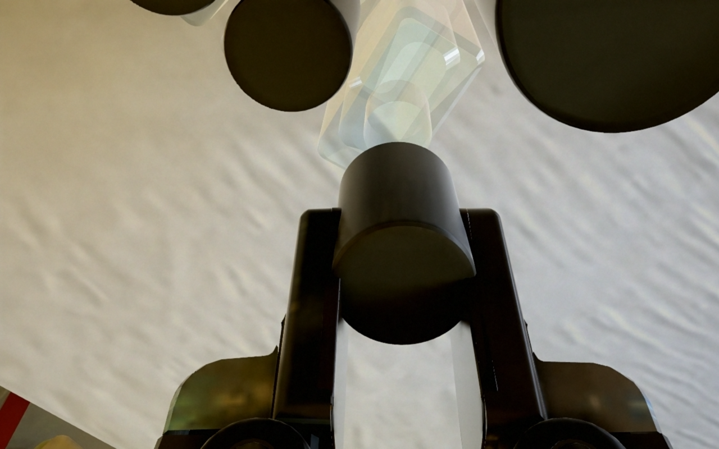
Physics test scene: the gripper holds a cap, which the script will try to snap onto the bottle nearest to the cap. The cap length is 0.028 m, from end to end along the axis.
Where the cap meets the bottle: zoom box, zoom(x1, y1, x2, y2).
zoom(240, 60, 580, 400)
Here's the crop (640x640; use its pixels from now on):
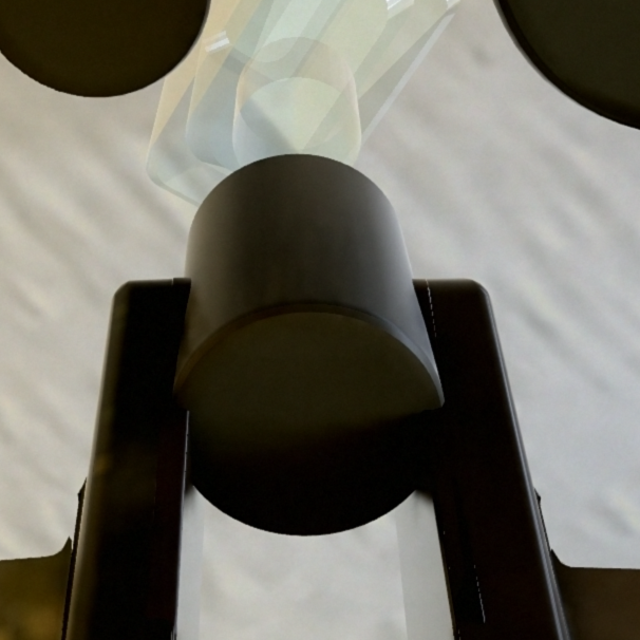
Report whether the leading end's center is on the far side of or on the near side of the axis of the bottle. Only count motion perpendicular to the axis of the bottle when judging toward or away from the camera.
far side
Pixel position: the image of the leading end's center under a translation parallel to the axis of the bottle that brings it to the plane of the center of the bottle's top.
(294, 183)
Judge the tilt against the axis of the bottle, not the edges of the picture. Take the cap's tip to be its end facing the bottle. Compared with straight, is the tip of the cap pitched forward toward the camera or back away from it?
The tip is pitched back away from the camera.
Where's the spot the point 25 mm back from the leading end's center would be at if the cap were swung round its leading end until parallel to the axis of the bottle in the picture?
(296, 424)
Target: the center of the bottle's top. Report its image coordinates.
(296, 138)
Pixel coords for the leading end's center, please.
(295, 255)
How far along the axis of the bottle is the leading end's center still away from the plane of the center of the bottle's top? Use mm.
14.8 mm
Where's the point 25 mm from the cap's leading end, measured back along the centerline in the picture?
(306, 411)
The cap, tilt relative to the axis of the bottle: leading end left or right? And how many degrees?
left, 2°
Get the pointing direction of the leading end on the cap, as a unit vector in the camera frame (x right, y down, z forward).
[0.02, -0.48, 0.88]
